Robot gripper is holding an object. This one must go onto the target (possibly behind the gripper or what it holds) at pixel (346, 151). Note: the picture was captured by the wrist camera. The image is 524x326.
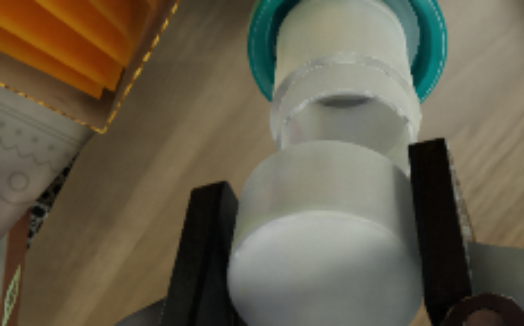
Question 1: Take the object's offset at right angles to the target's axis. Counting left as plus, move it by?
-3.5 mm
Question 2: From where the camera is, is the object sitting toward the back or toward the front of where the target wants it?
front
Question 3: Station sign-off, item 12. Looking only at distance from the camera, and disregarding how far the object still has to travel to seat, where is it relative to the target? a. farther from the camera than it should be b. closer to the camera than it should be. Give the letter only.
b
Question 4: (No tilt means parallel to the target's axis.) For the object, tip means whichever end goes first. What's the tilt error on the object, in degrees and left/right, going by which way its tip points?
2.5° right
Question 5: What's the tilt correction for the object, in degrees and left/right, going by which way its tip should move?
2.5° left
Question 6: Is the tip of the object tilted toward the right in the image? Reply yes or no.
yes
